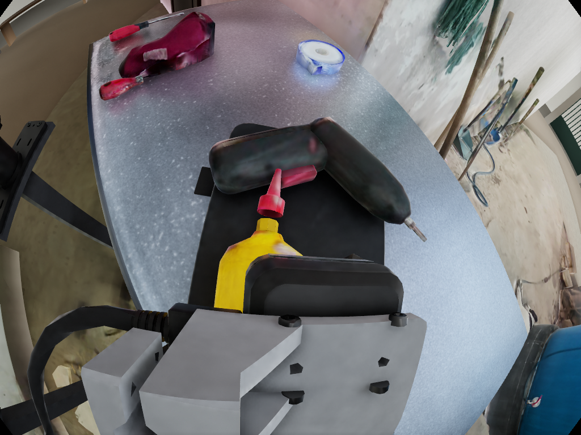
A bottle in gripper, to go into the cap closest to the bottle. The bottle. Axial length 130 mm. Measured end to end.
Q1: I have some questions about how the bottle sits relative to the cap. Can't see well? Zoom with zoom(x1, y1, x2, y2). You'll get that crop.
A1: zoom(220, 170, 320, 270)
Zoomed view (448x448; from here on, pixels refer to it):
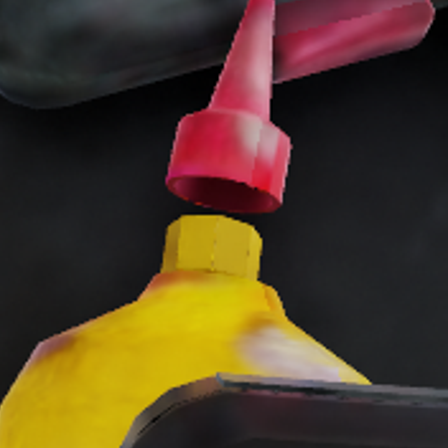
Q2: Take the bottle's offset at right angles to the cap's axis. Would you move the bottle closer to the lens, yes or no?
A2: No
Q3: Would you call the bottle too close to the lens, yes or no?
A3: Yes
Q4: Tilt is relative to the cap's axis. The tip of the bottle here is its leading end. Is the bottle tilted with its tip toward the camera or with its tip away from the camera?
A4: It's tilted 7° with its tip away from the camera.
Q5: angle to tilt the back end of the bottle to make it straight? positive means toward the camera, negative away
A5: -7°
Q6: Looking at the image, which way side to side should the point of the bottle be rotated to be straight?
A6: Right
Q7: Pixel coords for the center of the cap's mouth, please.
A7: [223, 193]
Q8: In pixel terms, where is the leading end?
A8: [214, 233]
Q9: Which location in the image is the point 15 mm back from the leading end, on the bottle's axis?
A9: [203, 320]
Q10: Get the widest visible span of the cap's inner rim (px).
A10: 99
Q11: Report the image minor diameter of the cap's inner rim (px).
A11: 29
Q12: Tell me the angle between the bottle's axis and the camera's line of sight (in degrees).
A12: 68
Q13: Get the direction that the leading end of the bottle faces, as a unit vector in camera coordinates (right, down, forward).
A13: [0.08, -0.91, 0.40]
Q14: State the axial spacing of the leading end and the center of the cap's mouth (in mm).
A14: 8.5
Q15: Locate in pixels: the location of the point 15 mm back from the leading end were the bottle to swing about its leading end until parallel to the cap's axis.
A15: [196, 321]
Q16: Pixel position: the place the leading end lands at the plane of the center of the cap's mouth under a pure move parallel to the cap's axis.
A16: [225, 184]
